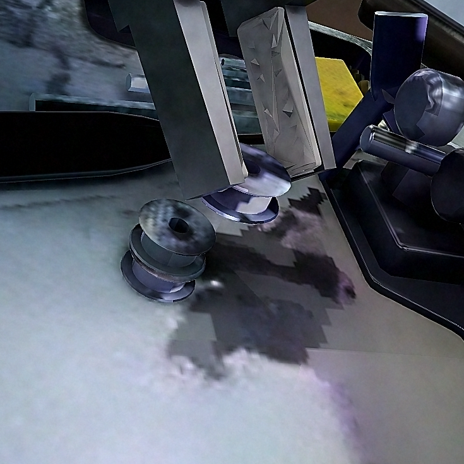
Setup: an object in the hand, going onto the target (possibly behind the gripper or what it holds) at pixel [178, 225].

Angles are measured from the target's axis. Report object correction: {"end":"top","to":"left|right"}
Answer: {"end":"top","to":"right"}

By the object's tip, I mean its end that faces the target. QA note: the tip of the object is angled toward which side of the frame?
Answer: Right

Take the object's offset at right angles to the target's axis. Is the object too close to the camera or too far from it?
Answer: Too close

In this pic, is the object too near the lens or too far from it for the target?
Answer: Too near

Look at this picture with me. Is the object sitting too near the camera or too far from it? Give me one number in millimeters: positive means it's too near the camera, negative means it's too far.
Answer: +10 mm

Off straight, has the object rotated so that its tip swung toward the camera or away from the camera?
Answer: Toward the camera

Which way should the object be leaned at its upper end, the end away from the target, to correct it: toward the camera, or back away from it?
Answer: Toward the camera

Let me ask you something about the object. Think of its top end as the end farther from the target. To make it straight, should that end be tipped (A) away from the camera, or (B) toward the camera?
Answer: B

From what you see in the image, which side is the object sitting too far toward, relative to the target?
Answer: The right

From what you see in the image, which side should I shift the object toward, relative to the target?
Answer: The left
